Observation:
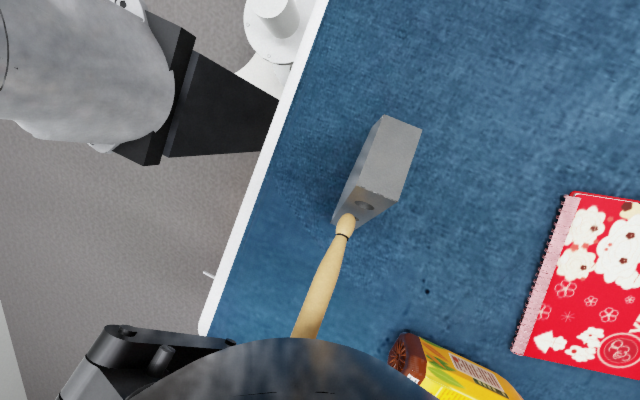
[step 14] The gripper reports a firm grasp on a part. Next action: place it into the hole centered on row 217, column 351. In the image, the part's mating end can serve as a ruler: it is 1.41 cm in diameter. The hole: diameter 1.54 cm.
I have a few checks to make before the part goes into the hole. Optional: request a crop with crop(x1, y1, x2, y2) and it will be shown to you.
crop(310, 170, 410, 270)
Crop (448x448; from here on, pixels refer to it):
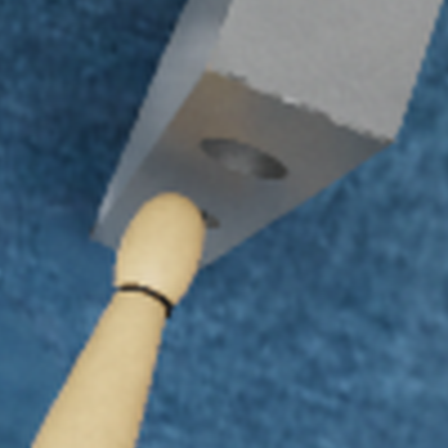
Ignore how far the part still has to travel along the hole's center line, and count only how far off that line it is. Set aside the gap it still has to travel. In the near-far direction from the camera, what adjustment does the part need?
Move it farther from the camera.
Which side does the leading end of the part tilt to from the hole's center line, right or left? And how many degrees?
0°
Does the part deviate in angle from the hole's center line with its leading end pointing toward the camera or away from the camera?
Away
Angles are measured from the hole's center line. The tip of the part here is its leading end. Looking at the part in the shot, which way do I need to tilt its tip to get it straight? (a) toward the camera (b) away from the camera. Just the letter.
a
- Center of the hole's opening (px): (185, 212)
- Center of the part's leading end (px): (180, 199)
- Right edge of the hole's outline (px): (221, 226)
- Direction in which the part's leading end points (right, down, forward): [0.37, -0.79, 0.49]
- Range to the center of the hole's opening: 23.8 cm
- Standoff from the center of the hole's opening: 0.0047 m
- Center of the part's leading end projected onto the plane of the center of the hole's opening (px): (189, 175)
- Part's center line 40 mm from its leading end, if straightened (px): (99, 406)
